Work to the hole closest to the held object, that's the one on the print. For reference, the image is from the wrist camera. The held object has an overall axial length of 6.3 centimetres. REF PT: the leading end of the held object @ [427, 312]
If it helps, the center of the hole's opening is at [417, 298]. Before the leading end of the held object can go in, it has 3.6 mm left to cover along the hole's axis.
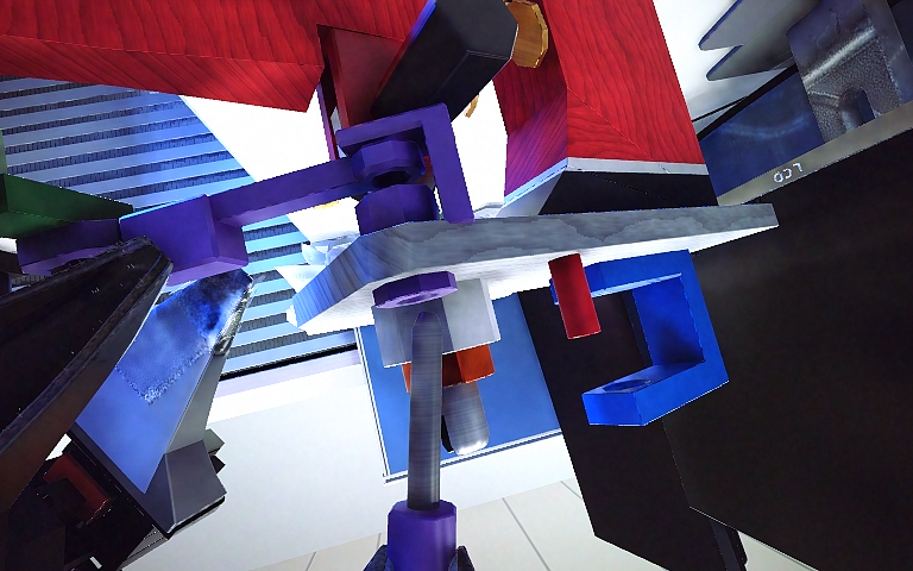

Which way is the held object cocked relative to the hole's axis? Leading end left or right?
right
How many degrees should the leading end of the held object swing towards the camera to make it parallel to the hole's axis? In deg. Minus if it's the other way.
3
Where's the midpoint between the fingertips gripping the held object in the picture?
[423, 565]
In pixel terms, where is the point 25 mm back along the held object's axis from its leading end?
[425, 425]
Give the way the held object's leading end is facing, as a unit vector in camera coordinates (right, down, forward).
[0.01, -0.98, 0.20]
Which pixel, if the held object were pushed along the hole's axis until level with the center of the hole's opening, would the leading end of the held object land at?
[424, 297]
